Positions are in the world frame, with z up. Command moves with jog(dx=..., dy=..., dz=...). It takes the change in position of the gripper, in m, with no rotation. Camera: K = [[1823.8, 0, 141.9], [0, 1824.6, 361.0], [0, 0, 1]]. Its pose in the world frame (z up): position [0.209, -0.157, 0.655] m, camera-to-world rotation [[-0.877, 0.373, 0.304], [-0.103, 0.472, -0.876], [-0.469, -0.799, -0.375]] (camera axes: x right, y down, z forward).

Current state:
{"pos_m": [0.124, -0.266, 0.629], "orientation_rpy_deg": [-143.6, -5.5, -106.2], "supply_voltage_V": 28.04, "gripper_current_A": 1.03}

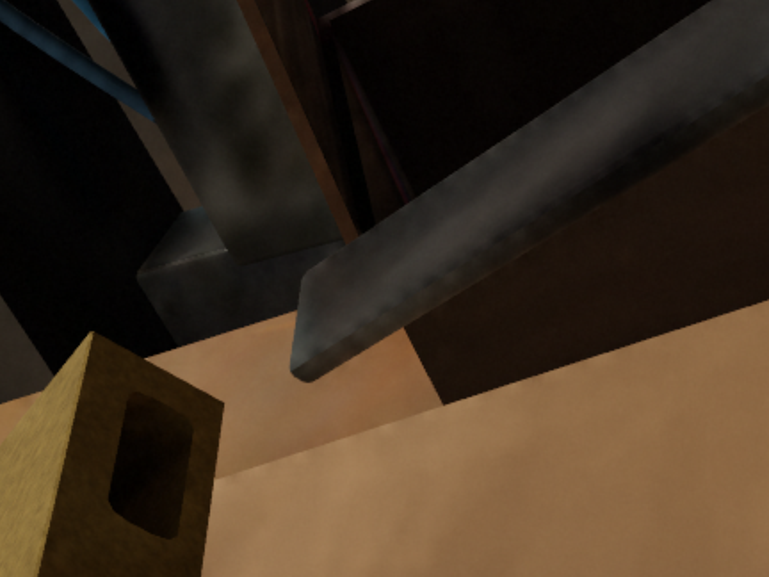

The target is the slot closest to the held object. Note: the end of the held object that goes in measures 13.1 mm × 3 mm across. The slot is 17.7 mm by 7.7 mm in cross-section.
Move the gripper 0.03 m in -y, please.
jog(dx=0.000, dy=-0.030, dz=0.000)
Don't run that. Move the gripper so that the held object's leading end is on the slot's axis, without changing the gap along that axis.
jog(dx=0.004, dy=0.009, dz=0.004)
